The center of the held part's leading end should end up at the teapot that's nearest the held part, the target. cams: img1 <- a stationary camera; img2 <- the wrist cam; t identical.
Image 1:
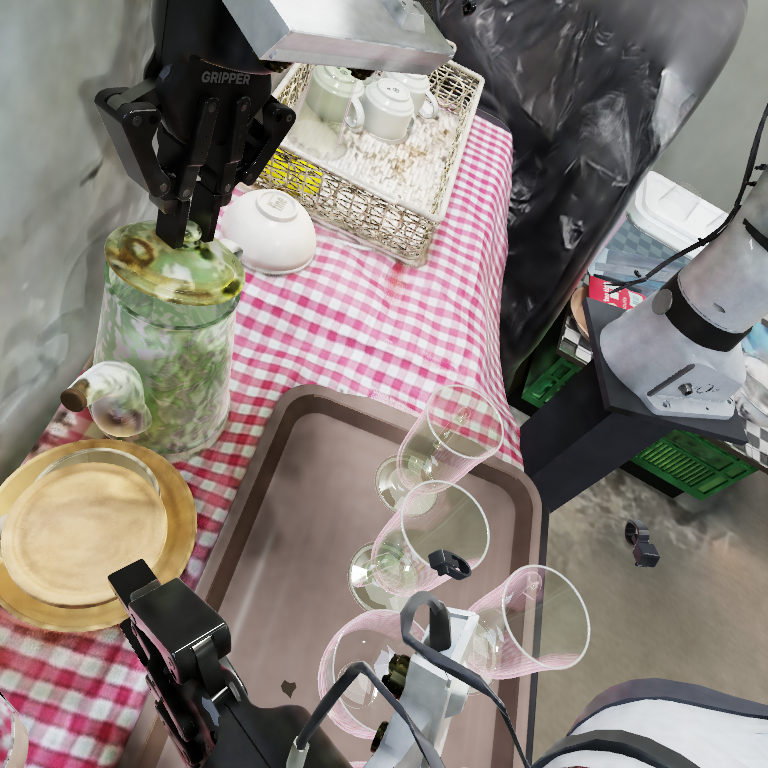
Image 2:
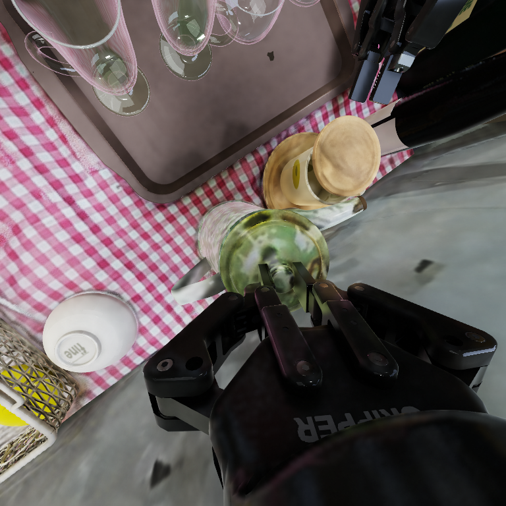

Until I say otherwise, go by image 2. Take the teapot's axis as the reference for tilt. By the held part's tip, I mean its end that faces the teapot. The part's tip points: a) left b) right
b
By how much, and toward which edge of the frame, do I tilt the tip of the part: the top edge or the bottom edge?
7° toward the bottom edge
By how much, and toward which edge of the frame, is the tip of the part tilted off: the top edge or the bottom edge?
7° toward the top edge
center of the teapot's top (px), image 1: (175, 278)
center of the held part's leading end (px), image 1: (177, 263)
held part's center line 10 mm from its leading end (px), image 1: (180, 252)
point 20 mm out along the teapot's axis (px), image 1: (177, 259)
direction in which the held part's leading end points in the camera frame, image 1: [-0.38, 0.70, 0.60]
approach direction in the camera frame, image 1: [-0.35, 0.54, 0.76]
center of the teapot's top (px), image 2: (269, 261)
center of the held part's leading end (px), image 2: (274, 265)
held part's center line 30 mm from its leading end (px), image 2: (281, 279)
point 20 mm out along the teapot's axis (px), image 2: (276, 266)
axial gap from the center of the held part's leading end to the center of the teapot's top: 15.5 mm
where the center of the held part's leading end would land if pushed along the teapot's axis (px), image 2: (269, 261)
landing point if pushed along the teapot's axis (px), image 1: (175, 278)
